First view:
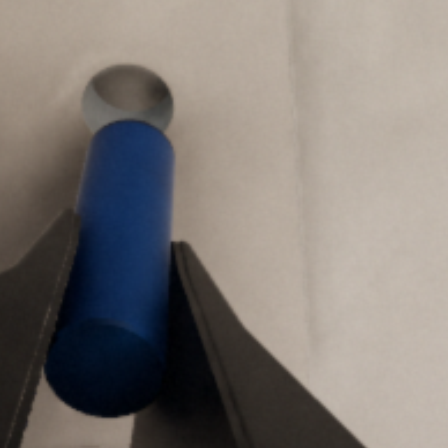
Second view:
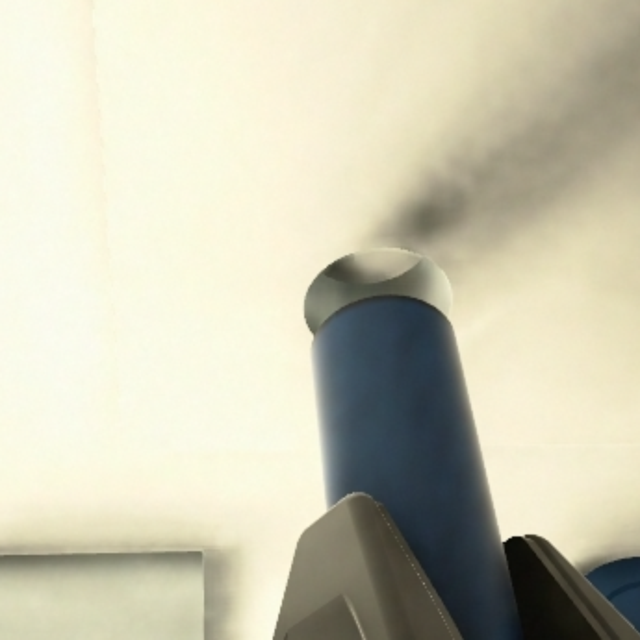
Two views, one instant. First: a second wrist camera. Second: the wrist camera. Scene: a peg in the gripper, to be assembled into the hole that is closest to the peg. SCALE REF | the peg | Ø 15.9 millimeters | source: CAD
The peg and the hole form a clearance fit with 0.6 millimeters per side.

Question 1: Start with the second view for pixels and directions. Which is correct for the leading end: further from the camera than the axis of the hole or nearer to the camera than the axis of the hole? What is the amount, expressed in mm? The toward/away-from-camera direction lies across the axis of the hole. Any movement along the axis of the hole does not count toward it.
Nearer, 4 mm

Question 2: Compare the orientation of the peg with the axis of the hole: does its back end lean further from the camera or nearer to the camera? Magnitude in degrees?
0 degrees
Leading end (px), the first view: (130, 157)
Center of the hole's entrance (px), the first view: (127, 106)
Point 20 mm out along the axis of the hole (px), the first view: (119, 164)
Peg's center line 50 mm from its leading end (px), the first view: (104, 370)
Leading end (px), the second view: (382, 347)
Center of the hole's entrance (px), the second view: (378, 305)
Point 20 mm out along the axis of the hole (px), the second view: (397, 431)
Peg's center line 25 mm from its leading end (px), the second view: (412, 526)
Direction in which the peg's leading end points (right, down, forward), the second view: [-0.06, -0.66, 0.75]
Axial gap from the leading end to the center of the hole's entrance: 11 mm
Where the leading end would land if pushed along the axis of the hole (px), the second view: (372, 279)
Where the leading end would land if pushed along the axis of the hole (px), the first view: (134, 125)

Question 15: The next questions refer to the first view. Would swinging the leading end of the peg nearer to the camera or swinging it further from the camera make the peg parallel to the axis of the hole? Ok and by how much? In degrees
Further, 1 degree
